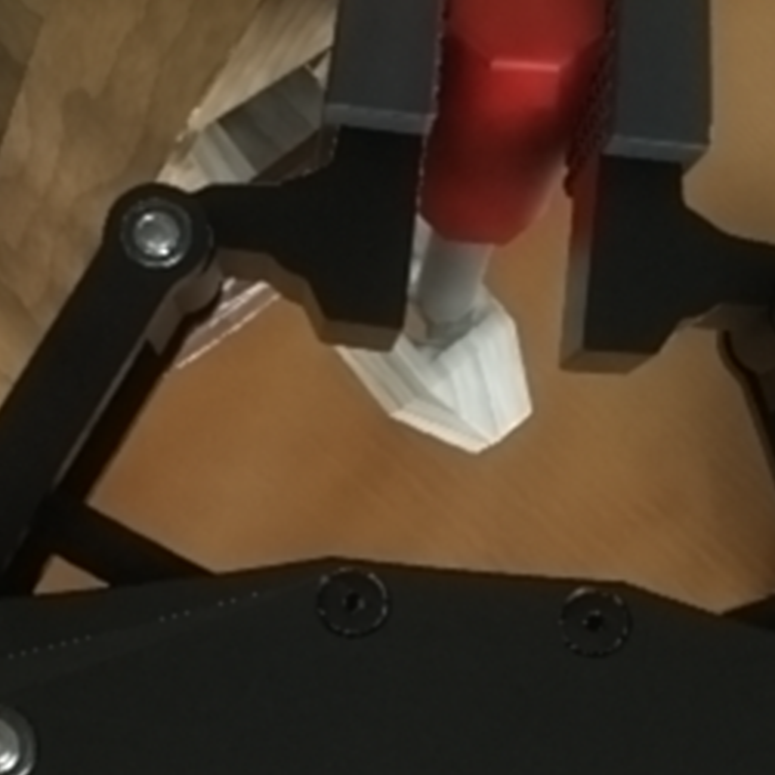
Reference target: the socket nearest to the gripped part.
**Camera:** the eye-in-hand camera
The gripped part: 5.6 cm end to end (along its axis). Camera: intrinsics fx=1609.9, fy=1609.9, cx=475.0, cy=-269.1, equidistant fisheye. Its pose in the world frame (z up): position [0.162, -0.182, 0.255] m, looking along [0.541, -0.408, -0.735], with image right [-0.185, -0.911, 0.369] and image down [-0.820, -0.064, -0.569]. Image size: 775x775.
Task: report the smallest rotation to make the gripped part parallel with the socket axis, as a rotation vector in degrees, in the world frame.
[11, -11, 0]

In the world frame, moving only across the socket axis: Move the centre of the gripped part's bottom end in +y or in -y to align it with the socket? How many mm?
0.2 mm +y
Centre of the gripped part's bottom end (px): (439, 311)
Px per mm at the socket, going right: 8.9
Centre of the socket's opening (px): (431, 304)
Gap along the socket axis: 1.3 mm

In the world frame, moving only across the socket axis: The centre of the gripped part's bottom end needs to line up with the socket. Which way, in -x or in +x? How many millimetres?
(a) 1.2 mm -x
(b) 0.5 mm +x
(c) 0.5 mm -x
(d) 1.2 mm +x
d

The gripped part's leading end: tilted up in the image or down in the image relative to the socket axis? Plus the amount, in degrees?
9° down
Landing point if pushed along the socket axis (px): (435, 314)
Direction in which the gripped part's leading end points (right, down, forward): [-0.14, 0.72, 0.68]

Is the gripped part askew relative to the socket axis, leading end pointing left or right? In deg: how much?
13° right

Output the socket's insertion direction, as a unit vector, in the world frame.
[0.00, 0.00, -1.00]

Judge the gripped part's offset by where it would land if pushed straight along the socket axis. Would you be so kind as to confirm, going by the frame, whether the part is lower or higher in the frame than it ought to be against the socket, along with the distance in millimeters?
Lower, 1.1 mm

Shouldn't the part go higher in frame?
Yes
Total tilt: 16°
